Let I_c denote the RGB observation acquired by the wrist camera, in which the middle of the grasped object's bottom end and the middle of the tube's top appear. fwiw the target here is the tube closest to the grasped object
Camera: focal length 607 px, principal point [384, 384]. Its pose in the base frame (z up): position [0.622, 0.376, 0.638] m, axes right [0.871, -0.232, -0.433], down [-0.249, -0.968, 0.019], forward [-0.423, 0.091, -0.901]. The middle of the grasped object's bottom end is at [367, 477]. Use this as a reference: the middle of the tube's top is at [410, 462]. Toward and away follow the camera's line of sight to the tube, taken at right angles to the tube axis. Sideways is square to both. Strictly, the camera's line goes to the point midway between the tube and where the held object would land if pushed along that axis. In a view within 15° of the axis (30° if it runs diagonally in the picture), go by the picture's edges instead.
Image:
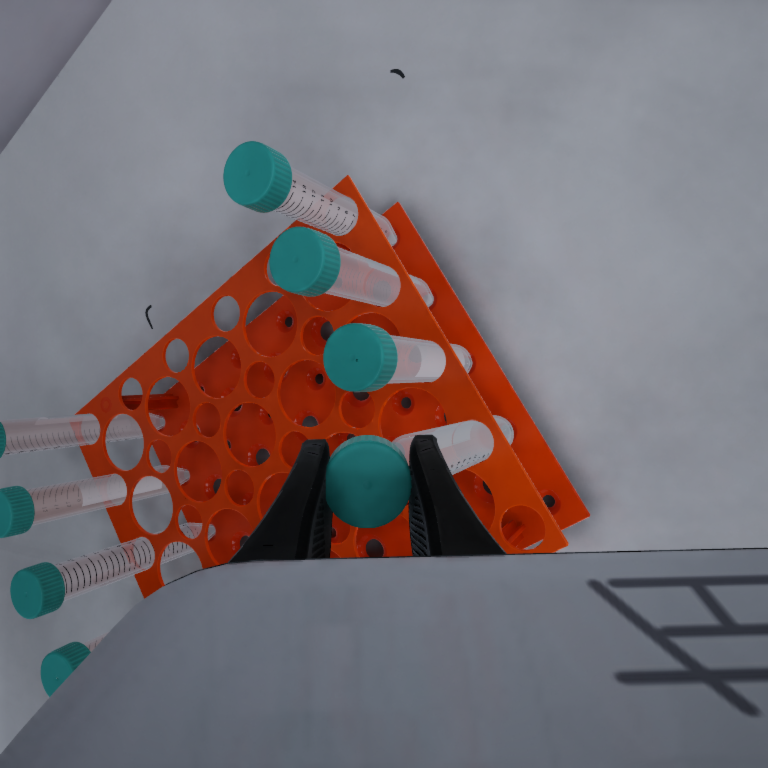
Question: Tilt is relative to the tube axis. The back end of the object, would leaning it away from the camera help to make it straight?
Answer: Yes
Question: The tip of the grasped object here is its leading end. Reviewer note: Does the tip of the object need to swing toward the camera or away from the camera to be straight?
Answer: The tip needs to swing 25° toward the camera.
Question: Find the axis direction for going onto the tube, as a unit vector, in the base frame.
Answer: [0.00, 0.00, -1.00]
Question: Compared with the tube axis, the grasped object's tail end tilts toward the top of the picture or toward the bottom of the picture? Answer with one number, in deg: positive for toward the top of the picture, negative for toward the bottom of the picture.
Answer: -10
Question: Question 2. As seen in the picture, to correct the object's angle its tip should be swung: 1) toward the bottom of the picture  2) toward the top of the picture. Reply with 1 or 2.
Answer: 1
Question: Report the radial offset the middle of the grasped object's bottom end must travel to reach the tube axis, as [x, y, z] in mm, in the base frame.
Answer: [0.1, -0.1, 0.0]
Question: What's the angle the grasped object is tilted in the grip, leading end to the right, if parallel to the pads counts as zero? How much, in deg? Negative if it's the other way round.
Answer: -1
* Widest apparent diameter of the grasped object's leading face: 85 px
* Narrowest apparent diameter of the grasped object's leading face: 84 px
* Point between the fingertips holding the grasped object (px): [370, 461]
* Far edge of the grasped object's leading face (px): [328, 494]
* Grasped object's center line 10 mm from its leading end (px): [367, 484]
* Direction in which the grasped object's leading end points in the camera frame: [-0.02, -0.03, 1.00]
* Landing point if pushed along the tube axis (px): [410, 462]
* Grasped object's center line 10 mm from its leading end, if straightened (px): [348, 483]
